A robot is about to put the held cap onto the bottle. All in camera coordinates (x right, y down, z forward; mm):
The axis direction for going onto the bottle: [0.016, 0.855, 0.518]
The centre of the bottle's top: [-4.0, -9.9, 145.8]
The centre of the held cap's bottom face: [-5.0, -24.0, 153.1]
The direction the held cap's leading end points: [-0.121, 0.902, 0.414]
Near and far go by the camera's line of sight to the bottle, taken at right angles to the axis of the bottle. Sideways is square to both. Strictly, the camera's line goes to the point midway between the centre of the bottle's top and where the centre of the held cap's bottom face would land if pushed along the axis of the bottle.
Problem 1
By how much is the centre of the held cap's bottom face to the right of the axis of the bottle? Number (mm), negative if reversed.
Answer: -0.3
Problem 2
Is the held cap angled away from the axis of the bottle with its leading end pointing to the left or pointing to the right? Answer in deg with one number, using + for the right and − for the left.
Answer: -8
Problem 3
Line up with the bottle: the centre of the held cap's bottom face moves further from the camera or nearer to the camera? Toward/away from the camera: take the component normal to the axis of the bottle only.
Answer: Nearer
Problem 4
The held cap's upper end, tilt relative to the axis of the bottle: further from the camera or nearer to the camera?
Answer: Further
